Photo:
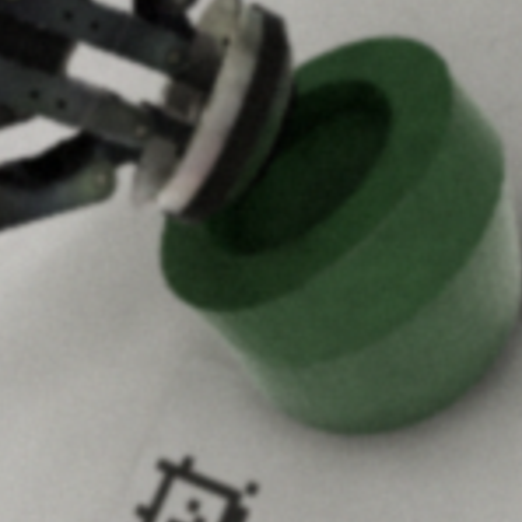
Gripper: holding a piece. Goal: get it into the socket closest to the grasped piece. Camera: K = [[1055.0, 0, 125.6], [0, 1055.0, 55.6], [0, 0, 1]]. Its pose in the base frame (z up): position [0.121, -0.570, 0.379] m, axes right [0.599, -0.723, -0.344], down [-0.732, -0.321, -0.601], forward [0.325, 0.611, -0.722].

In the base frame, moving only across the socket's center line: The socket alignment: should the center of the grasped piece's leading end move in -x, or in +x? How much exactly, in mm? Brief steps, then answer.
Move right ≈ 0.0 mm, along [0.92, -0.34, 0.19]
Move away from the camera ≈ 0.0 mm, along [0.39, 0.80, -0.45]
x: 0.0 × 0.92 + 0.0 × 0.39 = 0.0 mm
So: 0.0 mm

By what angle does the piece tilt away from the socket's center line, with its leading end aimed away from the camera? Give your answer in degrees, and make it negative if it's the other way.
-10

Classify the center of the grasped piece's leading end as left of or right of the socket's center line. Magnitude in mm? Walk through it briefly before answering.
Leading end at (266, 134), socket at (294, 163)
Gap along the axis ≈ 15.1 mm
Pushed straight in, it lands at (293, 163)
Its miss has a component of 0.1 px left
Scale that way ≈ 2.95 px/mm
Offset = 0.1 / 2.95 = 0.0 mm
So: 0.0 mm

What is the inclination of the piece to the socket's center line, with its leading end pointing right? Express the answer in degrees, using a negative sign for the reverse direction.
23

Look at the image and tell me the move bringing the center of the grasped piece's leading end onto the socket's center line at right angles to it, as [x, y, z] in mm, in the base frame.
[0.0, 0.0, 0.0]

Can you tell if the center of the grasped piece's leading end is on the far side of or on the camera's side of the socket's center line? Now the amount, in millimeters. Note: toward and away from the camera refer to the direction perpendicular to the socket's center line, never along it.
Can't tell exactly from this view: somewhere between 2.0 mm to the camera's side and 9.0 mm to the far side. A closer look or another angle would help.

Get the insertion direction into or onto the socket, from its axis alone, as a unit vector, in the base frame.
[0.00, -0.49, -0.87]

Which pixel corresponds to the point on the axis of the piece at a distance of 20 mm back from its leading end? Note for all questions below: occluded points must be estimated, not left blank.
(213, 110)

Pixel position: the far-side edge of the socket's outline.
(258, 124)

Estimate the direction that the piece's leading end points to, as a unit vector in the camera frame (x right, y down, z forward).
[0.91, 0.40, 0.13]

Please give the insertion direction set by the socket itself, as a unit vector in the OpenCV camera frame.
[0.65, 0.68, 0.33]

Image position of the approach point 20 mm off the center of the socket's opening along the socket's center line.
(258, 124)

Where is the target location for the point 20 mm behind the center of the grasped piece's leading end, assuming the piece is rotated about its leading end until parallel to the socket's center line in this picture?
(229, 94)
